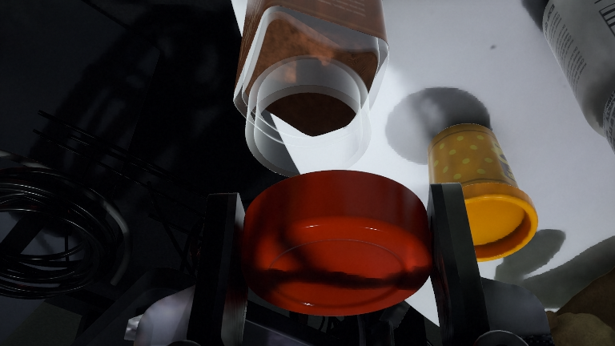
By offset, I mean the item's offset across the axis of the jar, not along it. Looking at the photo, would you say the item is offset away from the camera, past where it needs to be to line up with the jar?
No

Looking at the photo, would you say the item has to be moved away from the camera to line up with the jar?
Yes

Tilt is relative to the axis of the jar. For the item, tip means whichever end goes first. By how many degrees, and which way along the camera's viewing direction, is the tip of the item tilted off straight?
6° toward the camera

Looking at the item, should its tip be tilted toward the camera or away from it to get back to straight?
away

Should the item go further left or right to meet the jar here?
left

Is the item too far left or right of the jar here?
right

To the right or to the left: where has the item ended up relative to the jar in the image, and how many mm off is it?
To the right, 6.9 mm
